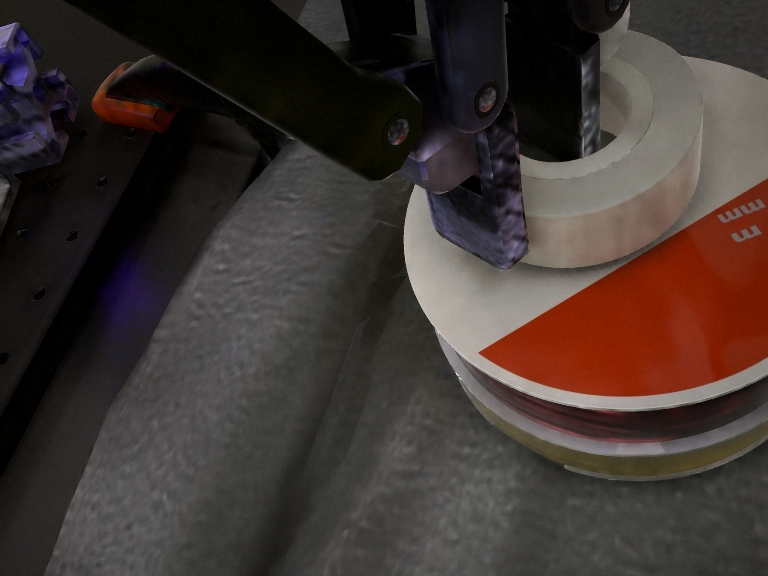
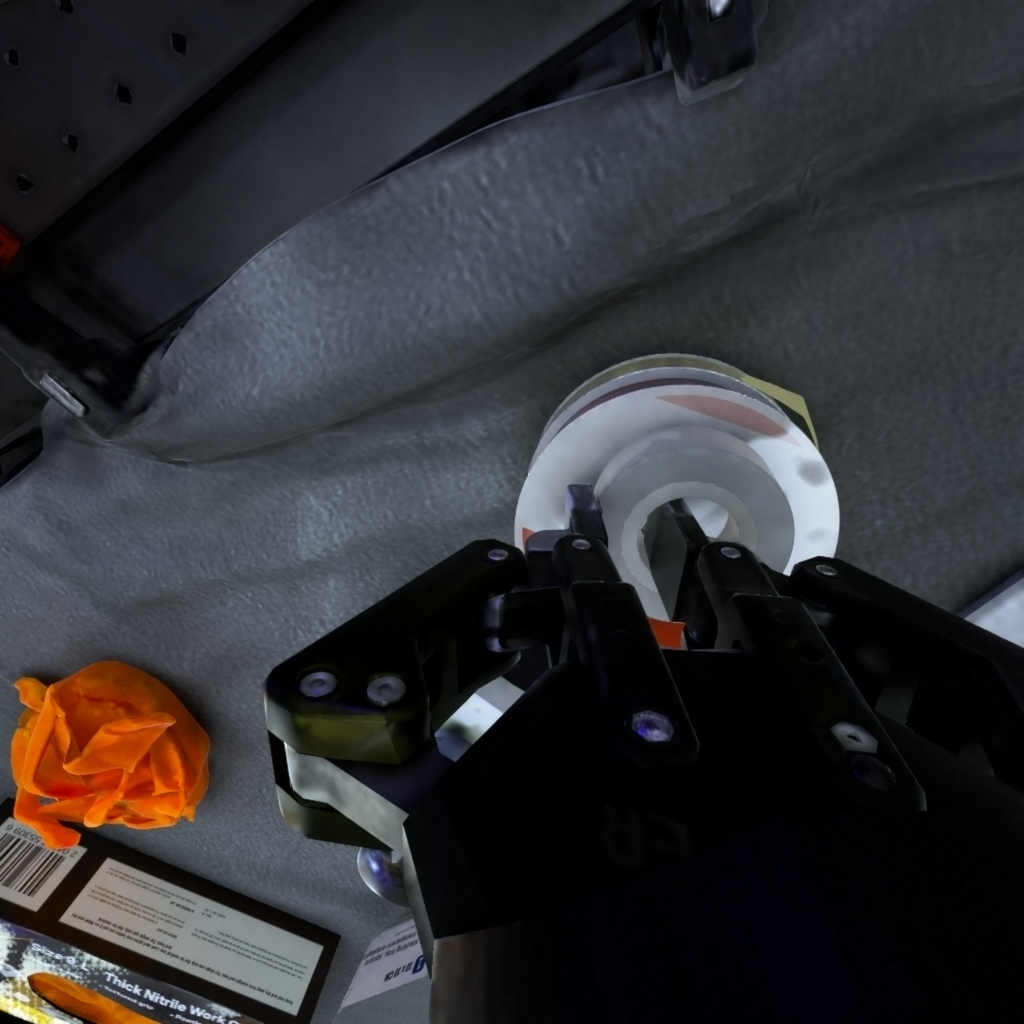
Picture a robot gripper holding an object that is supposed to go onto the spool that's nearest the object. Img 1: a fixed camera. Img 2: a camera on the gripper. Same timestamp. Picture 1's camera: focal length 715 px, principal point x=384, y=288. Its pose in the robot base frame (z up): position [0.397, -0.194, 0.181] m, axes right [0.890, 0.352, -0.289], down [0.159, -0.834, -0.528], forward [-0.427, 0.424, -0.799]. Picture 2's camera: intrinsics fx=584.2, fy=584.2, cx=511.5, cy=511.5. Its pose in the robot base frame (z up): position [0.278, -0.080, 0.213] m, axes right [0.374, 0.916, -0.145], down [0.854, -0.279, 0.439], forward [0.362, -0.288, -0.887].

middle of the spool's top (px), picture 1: x=612, y=204
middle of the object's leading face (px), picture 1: x=573, y=170
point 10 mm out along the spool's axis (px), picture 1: x=611, y=175
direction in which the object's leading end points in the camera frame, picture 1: [0.31, 0.52, 0.80]
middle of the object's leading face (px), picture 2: x=681, y=512
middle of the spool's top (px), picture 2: x=669, y=542
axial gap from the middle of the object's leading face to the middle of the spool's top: 3 mm
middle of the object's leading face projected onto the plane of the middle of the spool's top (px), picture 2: x=680, y=508
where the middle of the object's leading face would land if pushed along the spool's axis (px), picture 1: x=574, y=178
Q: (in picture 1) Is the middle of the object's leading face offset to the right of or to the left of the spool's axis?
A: left
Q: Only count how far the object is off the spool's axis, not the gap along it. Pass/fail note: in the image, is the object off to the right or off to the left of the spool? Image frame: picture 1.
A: Off to the left
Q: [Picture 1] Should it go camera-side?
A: Yes.
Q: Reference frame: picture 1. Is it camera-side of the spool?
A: No.
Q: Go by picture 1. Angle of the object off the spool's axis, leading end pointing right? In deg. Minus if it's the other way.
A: 1
